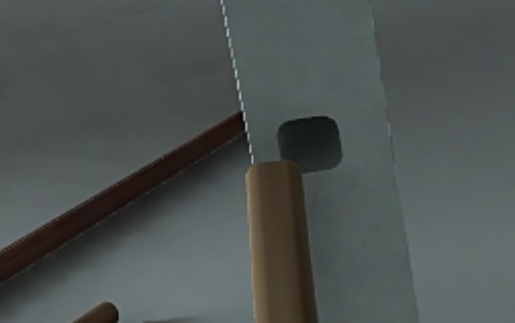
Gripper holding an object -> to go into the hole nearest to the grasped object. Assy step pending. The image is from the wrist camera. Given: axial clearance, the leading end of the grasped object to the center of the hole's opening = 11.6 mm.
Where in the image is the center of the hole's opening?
(309, 145)

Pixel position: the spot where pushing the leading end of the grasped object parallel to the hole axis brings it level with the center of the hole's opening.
(273, 137)

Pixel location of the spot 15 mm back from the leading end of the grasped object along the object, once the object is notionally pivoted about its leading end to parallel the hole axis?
(277, 244)

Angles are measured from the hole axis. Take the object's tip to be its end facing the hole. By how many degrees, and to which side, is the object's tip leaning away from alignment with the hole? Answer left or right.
2 degrees, left

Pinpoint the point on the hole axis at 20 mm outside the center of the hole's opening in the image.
(315, 224)

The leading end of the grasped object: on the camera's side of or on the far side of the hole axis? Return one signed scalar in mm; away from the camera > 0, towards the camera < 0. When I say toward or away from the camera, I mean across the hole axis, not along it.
-1.4

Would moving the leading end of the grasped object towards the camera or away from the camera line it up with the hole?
Away

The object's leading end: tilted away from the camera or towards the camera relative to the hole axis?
Towards

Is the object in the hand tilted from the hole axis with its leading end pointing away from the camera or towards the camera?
Towards

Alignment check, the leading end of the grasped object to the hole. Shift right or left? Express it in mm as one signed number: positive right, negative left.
4.5

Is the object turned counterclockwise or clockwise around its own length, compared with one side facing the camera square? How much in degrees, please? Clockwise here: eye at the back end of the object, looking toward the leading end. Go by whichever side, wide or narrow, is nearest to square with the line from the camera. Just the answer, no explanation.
Counterclockwise, 3 degrees

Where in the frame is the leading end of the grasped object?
(275, 181)

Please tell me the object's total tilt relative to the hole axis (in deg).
4 degrees
